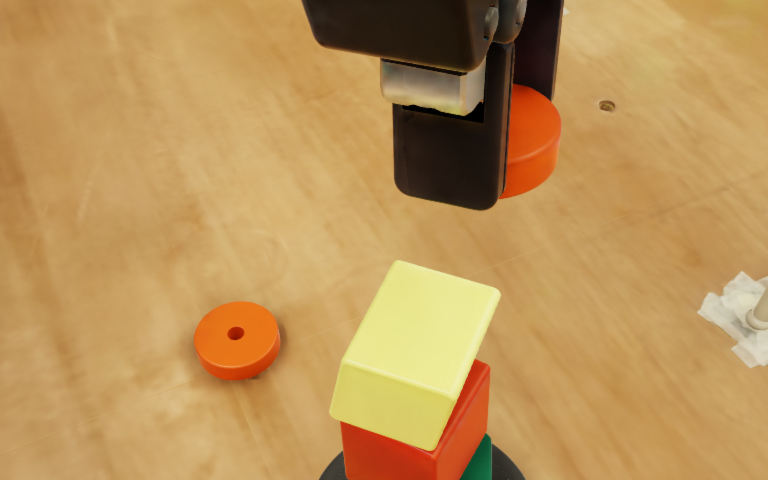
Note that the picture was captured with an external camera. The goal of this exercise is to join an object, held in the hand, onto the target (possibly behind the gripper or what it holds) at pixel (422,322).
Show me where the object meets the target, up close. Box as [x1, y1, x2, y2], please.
[310, 20, 730, 440]
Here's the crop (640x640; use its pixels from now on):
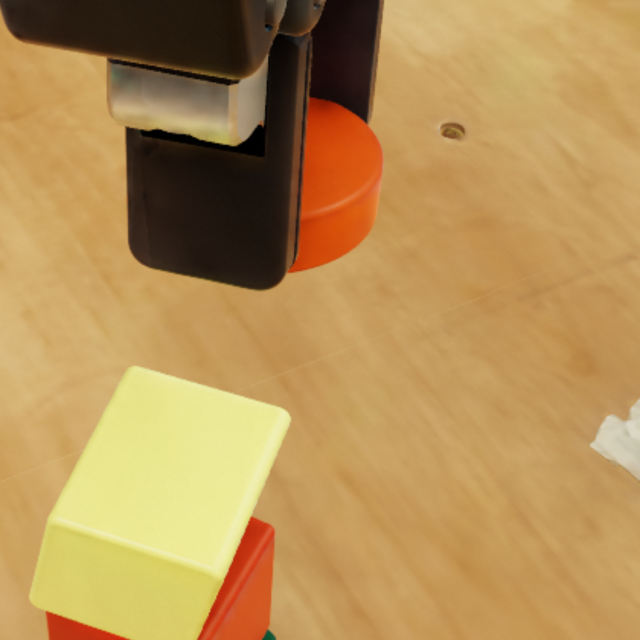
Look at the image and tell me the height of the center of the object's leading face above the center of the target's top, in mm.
36.7 mm
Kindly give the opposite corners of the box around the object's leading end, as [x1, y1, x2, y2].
[126, 140, 376, 280]
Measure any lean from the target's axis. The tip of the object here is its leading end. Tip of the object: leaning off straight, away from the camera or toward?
Toward
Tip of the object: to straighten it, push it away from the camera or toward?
Away
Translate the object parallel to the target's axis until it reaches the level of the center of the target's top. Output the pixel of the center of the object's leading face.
(243, 372)
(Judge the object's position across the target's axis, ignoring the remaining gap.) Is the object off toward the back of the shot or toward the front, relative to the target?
Toward the back
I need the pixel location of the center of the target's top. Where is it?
(171, 460)
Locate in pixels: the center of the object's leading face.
(250, 205)
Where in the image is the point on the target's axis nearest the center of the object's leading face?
(170, 295)
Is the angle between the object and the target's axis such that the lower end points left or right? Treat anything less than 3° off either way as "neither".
neither
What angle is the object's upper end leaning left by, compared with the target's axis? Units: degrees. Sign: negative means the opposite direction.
-1
